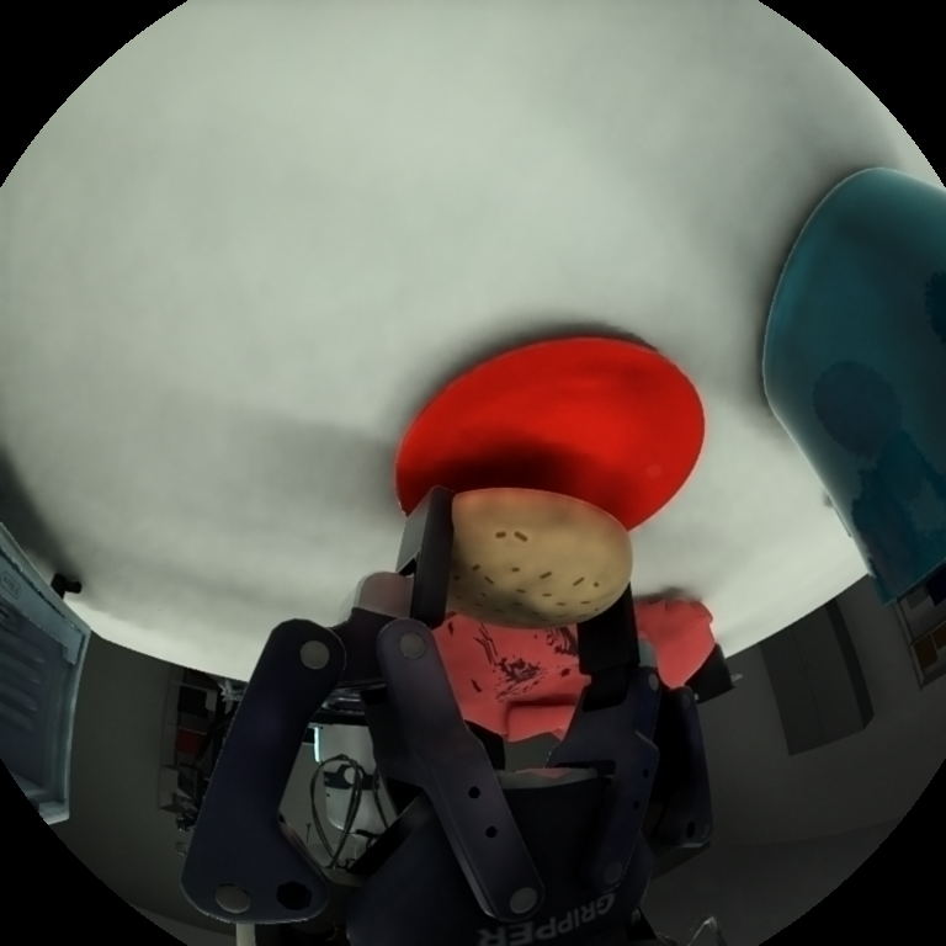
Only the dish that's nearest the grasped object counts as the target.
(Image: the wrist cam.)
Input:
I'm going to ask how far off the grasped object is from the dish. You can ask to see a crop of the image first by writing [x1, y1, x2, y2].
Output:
[120, 120, 710, 710]
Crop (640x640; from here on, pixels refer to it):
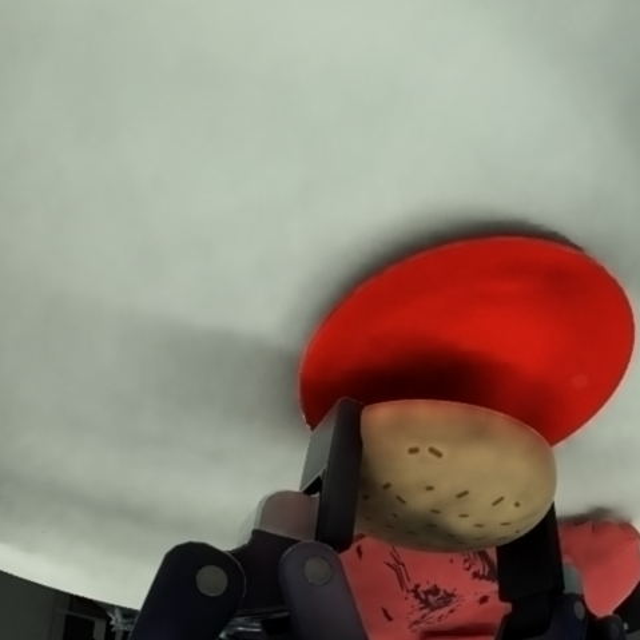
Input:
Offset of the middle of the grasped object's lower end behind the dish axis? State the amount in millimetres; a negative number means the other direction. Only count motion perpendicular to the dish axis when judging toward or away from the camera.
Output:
+9.6
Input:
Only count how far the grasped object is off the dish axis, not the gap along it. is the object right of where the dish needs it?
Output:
no
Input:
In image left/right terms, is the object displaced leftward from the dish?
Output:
Yes
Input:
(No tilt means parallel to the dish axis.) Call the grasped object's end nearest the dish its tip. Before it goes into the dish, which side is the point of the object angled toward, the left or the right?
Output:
It's angled toward the right.
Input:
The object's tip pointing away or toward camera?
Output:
toward
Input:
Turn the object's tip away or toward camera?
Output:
away
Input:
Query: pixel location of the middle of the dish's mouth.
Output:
(477, 398)
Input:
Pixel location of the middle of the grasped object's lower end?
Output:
(437, 461)
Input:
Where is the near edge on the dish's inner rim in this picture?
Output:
(456, 276)
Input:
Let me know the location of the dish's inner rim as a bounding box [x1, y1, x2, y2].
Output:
[326, 271, 613, 473]
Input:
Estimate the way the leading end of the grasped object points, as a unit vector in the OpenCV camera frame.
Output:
[0.15, -0.80, 0.58]
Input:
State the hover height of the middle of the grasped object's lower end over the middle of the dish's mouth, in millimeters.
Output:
11.7 mm
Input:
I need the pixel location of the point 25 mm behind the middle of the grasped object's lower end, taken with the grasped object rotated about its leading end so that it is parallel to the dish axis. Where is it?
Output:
(451, 541)
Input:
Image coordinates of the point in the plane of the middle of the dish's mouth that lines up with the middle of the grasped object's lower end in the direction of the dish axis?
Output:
(431, 428)
